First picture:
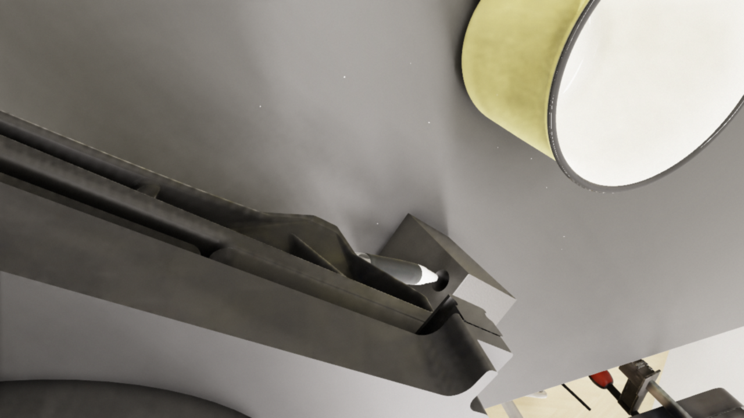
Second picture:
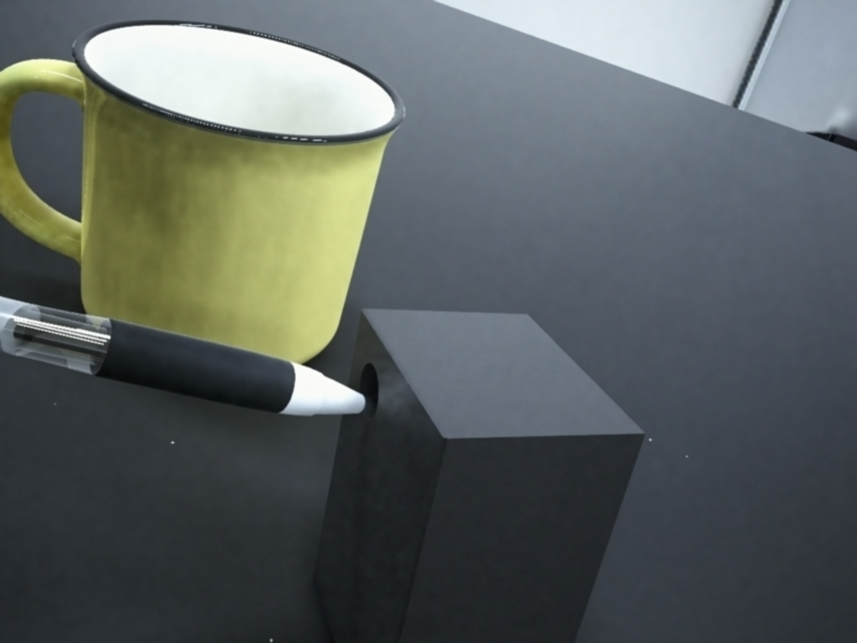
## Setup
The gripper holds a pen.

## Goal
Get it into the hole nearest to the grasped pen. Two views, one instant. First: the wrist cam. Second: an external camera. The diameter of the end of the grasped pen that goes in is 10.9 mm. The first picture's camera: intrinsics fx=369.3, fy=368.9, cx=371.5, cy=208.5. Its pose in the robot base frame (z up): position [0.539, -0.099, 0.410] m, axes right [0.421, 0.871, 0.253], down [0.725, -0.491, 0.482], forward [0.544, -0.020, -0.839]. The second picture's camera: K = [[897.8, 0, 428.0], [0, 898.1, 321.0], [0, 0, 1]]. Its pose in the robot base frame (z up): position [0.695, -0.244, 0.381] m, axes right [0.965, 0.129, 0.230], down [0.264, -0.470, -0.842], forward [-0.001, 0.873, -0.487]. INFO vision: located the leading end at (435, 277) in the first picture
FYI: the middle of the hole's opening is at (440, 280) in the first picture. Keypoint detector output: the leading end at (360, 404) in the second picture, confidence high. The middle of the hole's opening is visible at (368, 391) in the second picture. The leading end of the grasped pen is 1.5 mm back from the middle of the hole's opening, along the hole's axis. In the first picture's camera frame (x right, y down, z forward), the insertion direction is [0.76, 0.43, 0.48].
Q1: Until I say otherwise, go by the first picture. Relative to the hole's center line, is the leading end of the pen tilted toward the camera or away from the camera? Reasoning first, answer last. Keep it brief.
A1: If it were straight, the pen would be seen about 48° from end-on
It's seen about 35° from end-on
Its rear end leans 48 - 35 = 13° toward the camera, so its leading end points away from the camera
Answer: Away
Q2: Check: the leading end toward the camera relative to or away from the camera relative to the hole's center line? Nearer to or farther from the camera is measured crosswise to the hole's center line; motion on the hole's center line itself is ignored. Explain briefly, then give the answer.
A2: The first picture: leading end at (435, 277), hole at (440, 280)
The second picture: leading end at (360, 404), hole at (368, 391)
Let g be the gap along the axis, d the offset away from the first picture's camera, and s the offset downward in the first picture
s ≈ 0.0 mm
In the first picture it looks 3.0 mm out along the axis: 0.73 g + 0.68 d = 3.0
In the second picture it looks 2.6 mm across the axis (down is positive): 0.97 d + 0.24 s = 2.6
Solving: g = 1.6 mm, d = 2.7 mm
Answer: Away
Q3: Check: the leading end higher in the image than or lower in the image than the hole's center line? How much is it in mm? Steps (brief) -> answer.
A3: Leading end at (435, 277), hole at (440, 280)
Gap along the axis ≈ 1.5 mm
Pushed straight in, it lands at (437, 278)
Its miss has a component of 0.1 px up in the image
Scale that way ≈ 1.91 px/mm
Offset = 0.1 / 1.91 = 0.1 mm
Answer: Higher, 0.1 mm
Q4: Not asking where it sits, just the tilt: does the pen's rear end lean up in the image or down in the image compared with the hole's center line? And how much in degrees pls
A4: Down, 10°
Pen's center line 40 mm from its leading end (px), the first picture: (384, 268)
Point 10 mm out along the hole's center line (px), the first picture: (426, 273)
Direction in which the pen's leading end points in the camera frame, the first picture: [0.69, 0.23, 0.68]
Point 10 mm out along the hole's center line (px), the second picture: (322, 391)
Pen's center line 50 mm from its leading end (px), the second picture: (122, 351)
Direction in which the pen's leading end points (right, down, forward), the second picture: [0.80, 0.24, 0.56]
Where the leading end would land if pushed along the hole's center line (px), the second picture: (367, 404)
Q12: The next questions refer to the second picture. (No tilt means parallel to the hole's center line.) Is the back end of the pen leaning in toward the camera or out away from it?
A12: toward
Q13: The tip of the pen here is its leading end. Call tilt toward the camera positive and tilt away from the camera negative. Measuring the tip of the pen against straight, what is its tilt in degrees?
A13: -13°
